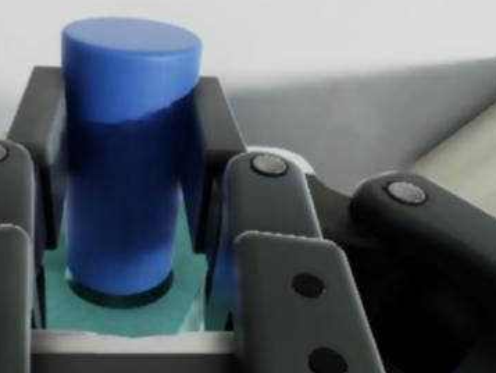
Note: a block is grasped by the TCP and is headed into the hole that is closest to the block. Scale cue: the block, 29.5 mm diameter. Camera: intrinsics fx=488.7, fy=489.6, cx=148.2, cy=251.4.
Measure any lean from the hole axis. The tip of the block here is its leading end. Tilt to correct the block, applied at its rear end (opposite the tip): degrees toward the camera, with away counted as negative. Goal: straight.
-2°
